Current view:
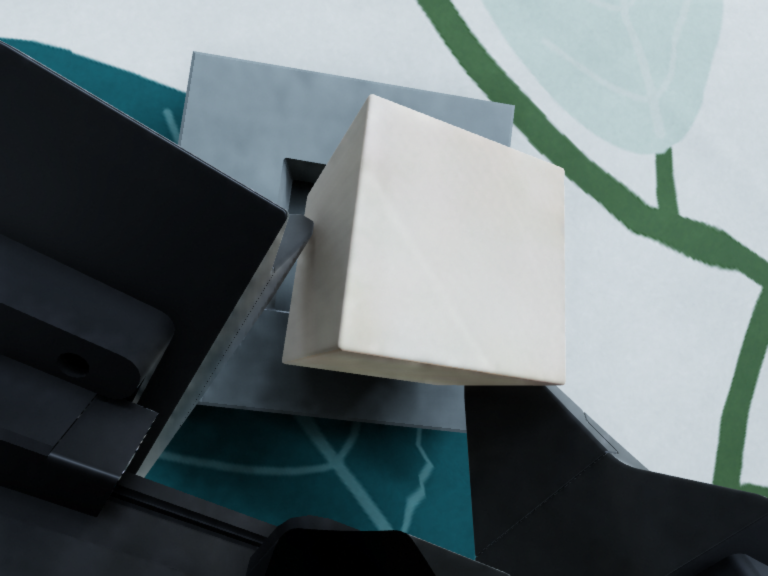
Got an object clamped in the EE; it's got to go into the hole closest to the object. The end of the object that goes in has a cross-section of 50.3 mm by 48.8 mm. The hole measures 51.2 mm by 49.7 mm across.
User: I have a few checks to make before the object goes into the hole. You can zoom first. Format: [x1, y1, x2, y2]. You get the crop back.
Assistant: [200, 40, 640, 480]
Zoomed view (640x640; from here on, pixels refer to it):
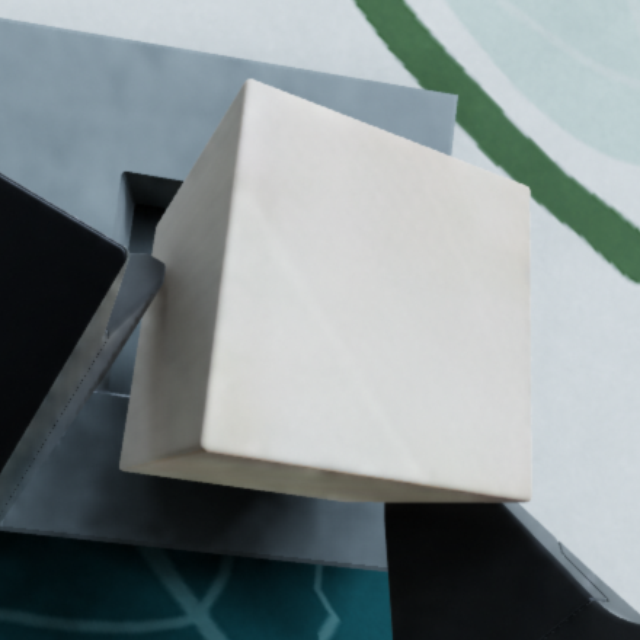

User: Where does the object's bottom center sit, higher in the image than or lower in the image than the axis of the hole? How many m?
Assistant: lower, 0.016 m

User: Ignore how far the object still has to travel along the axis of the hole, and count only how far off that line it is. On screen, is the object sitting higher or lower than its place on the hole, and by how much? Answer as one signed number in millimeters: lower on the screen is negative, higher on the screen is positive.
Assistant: -16 mm

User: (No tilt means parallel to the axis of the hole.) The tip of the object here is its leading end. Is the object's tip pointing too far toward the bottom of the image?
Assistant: Yes

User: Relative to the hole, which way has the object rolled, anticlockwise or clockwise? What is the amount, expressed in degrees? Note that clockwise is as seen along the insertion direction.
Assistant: clockwise, 1 degree

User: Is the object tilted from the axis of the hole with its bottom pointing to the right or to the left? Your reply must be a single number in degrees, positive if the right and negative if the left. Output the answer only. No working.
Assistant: -18

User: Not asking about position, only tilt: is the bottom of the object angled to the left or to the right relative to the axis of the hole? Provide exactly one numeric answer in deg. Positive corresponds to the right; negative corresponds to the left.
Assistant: -18
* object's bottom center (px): (253, 366)
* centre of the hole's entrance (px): (216, 297)
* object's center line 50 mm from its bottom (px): (390, 299)
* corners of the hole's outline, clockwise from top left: (121, 171), (336, 204), (310, 422), (89, 394)
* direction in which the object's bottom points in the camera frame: [-0.39, 0.19, 0.90]

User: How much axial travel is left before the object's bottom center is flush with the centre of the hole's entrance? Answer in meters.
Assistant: Hard to tell from nearly end-on: about 0.006 to 0.021 m. A look from the side would help.
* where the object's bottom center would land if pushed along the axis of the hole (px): (250, 369)
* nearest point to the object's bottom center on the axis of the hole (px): (216, 287)
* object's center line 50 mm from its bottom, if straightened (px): (279, 348)
